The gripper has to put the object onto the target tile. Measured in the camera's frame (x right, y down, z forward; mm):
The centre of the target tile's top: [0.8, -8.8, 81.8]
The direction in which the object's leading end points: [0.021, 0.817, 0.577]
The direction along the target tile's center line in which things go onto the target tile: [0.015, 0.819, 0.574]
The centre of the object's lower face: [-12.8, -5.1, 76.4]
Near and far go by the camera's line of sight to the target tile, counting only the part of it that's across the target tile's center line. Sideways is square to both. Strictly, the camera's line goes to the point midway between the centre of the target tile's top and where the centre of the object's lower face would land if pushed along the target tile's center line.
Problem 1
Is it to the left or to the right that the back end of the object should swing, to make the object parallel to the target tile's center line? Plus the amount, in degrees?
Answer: 0°
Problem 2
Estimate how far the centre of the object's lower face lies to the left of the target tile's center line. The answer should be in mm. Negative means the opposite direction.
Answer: 14.2
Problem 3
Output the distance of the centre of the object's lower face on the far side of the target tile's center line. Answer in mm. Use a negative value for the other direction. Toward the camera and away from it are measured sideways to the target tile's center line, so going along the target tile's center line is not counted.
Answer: -5.2
